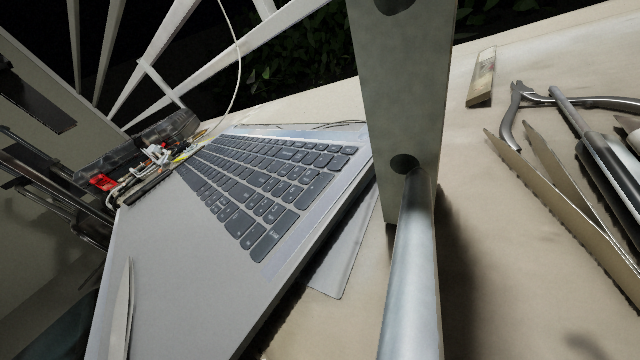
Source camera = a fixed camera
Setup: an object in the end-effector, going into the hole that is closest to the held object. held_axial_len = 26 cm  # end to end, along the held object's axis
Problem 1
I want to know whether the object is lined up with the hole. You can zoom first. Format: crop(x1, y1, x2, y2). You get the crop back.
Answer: crop(360, 130, 470, 240)
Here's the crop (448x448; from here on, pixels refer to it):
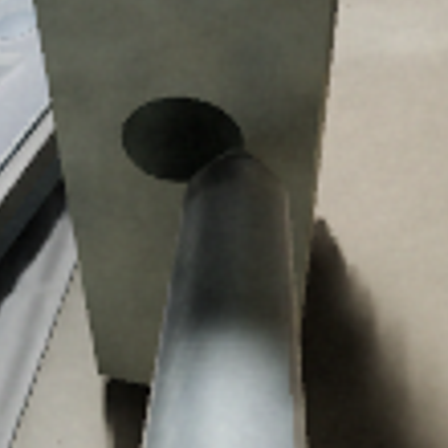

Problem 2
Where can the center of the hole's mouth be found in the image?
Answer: (180,142)

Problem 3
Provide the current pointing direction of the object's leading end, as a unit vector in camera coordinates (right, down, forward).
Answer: [0.42, -0.44, 0.79]

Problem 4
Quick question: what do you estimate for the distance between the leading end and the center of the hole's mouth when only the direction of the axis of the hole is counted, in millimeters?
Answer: 0.9 mm

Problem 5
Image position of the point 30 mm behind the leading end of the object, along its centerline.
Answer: (226,352)

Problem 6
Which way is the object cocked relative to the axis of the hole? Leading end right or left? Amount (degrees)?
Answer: left, 2°

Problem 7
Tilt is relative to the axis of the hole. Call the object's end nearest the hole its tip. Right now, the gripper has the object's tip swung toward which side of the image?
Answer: Left

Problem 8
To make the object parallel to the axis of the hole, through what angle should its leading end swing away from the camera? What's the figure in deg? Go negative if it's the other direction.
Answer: -20

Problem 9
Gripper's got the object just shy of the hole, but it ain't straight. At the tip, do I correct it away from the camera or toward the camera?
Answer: Toward

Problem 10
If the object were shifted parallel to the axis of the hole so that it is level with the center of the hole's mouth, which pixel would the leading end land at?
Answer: (237,153)

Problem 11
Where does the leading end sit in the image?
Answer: (236,159)

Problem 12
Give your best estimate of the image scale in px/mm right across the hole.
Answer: 11.4
